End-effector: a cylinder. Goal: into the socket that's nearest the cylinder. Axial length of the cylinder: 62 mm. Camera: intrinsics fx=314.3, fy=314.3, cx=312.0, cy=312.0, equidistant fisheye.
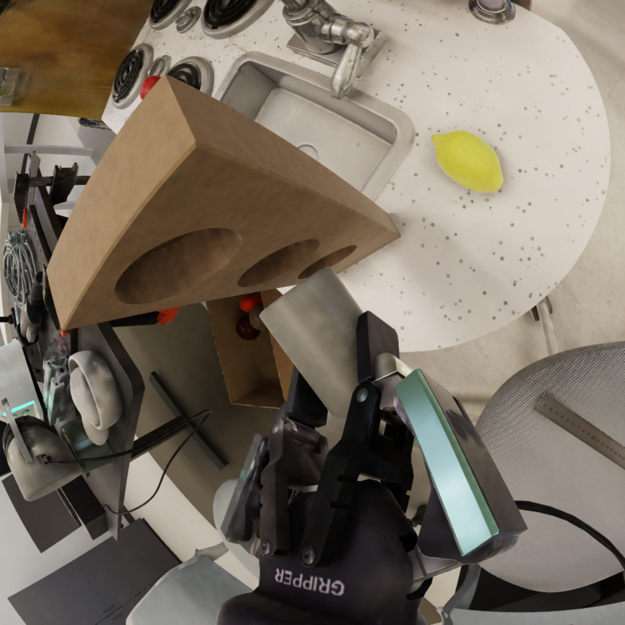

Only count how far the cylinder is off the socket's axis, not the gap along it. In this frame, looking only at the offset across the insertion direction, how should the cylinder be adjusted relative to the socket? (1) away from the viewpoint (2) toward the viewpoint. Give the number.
2

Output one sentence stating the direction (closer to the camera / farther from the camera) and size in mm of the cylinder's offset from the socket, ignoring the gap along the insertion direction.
The cylinder is 6.0 mm farther from the camera.

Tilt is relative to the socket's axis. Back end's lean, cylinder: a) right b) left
a

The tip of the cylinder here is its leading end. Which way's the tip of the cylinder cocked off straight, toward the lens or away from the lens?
Toward

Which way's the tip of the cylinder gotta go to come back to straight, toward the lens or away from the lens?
Away

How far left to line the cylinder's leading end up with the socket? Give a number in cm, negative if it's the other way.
0.04
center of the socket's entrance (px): (279, 264)
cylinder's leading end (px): (294, 290)
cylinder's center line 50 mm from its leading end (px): (353, 372)
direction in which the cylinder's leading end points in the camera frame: [-0.58, -0.81, -0.01]
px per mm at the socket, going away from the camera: 0.5
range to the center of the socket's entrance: 15.0 cm
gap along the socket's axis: 1.36 cm
